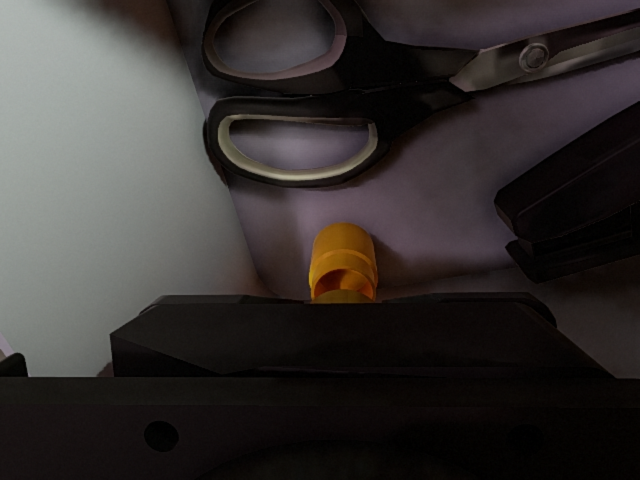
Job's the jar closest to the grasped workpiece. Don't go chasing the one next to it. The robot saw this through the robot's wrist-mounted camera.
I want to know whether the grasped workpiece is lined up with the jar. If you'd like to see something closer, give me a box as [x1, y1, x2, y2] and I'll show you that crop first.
[240, 230, 410, 400]
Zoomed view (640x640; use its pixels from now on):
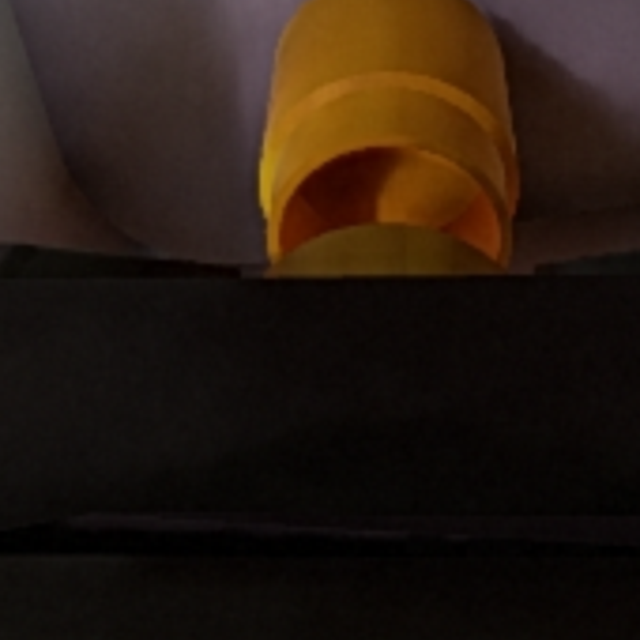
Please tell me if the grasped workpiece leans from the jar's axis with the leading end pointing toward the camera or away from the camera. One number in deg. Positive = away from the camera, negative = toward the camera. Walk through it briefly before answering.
If it were straight, the grasped workpiece would be seen about 39° from end-on
It's seen about 30° from end-on
Its tail end leans 39 - 30 = 9° toward the camera, so its leading end points away from the camera
Answer: 9
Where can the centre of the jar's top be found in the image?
[388, 240]
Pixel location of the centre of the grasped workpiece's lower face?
[387, 369]
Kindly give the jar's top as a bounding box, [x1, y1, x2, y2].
[266, 134, 511, 339]
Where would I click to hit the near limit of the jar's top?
[388, 133]
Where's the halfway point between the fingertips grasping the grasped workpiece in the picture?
[386, 337]
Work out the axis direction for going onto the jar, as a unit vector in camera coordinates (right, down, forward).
[0.05, -0.45, 0.89]
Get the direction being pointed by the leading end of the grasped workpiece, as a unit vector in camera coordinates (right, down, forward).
[0.05, -0.31, 0.95]
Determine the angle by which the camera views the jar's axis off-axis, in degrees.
34
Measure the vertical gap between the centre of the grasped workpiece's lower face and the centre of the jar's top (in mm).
19.8
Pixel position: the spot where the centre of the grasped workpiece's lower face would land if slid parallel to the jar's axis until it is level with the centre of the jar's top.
[387, 243]
